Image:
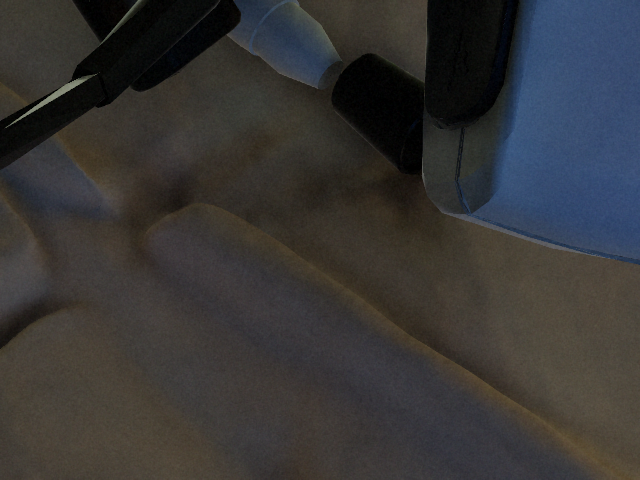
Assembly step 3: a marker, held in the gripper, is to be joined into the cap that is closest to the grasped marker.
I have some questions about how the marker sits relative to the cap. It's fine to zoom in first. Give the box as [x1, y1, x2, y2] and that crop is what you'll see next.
[230, 0, 430, 200]
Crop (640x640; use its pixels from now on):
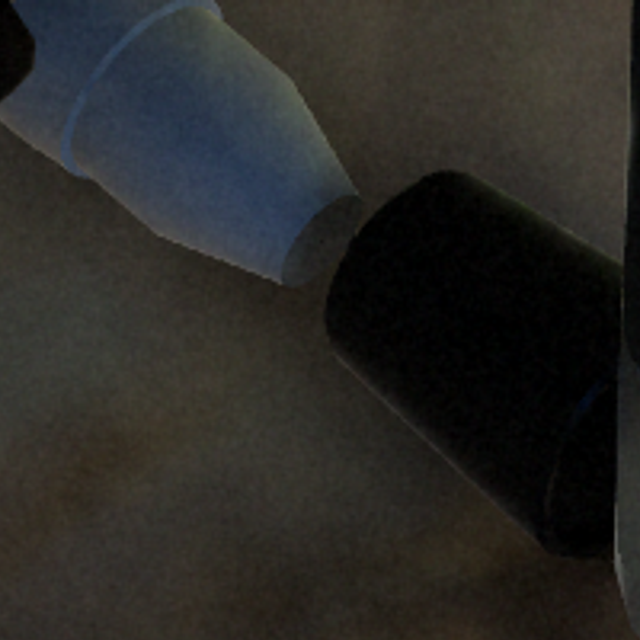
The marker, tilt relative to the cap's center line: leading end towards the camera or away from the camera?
Away
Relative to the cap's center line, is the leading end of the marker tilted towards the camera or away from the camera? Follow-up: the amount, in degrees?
Away, 8°
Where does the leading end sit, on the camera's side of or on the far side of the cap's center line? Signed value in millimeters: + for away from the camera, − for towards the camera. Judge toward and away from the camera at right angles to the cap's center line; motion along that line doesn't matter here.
-1
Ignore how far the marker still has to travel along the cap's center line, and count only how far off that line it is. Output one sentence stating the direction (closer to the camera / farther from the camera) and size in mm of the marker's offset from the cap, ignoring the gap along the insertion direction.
The marker is 1 mm closer to the camera.
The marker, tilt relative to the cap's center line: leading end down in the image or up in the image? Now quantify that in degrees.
Down, 3°
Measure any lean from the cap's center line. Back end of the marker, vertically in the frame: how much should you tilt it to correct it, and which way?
3°, down
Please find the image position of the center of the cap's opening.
(405, 265)
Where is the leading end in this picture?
(322, 240)
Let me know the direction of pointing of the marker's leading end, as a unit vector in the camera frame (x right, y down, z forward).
[0.70, 0.63, -0.34]
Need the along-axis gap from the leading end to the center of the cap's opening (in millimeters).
6 mm
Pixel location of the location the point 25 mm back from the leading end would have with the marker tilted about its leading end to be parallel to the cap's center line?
(83, 60)
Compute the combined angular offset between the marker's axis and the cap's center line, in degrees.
9°
